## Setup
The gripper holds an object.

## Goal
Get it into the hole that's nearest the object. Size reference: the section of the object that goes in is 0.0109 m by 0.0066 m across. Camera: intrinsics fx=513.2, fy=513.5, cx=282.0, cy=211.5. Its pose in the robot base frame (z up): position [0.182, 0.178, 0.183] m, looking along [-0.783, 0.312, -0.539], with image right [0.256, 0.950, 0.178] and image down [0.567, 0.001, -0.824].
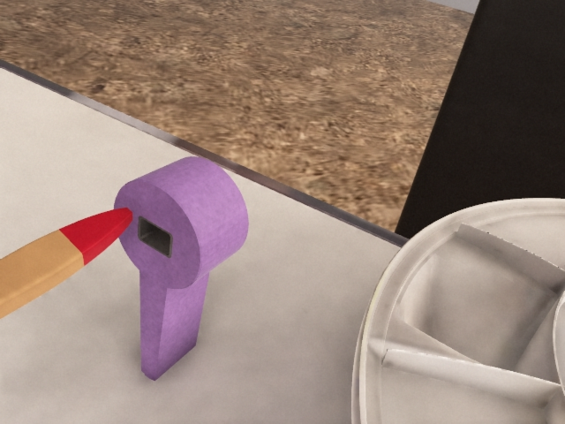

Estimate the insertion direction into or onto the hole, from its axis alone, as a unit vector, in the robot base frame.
[-0.67, 0.74, 0.00]
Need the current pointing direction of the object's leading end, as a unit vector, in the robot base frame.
[-0.57, 0.80, 0.19]
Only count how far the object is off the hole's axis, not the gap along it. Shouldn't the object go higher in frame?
No
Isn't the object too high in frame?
Yes
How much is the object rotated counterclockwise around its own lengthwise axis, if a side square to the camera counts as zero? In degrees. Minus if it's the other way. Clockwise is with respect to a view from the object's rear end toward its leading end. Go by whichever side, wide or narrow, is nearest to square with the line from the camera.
+33.6
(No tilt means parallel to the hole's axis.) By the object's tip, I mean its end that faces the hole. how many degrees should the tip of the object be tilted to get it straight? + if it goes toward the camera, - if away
-12.4°
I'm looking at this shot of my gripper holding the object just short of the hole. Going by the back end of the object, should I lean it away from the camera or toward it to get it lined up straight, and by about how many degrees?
Toward the camera, 12.4°
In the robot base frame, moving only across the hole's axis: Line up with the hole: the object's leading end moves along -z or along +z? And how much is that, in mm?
-z, 7 mm
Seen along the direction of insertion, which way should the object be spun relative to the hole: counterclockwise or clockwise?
It should be spun counterclockwise.
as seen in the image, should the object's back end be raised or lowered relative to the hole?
it should be raised.
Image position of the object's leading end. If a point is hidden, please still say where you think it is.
(129, 213)
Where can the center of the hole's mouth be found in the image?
(154, 237)
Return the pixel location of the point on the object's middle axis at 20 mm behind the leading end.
(70, 248)
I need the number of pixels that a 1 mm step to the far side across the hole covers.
2.0
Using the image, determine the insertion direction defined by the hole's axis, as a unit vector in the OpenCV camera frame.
[0.53, -0.38, 0.76]
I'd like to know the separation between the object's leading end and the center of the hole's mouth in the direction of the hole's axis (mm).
3 mm
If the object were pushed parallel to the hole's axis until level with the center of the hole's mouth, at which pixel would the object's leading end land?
(138, 209)
